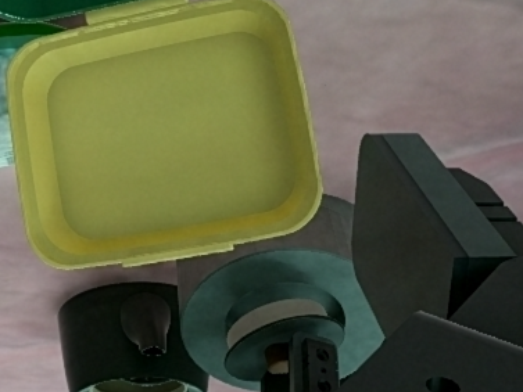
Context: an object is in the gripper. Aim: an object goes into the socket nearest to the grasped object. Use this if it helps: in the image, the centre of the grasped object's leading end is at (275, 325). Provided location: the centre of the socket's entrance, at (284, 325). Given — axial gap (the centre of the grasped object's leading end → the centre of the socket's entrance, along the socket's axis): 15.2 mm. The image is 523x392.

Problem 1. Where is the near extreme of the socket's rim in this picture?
(277, 282)
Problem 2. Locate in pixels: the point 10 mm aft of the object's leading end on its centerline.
(282, 344)
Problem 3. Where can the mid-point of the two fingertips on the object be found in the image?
(298, 370)
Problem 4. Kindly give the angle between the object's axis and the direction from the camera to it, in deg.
64.2°
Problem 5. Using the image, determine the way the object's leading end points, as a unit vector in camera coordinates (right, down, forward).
[-0.20, -0.71, 0.67]
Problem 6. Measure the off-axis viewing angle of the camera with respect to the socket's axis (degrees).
47.8°
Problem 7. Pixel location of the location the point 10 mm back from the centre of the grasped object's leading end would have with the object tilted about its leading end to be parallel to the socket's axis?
(278, 341)
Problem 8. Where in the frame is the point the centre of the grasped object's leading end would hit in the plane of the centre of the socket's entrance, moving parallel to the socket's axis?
(272, 302)
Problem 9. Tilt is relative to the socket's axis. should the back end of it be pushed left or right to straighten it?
left
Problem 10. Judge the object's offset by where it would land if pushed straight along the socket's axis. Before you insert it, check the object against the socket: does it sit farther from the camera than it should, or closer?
Closer
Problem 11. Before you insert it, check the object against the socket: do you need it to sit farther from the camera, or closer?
Farther
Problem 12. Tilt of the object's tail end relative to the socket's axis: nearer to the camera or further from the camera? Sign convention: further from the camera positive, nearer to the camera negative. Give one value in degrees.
16.0
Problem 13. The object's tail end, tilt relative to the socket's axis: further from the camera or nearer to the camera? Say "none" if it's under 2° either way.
further
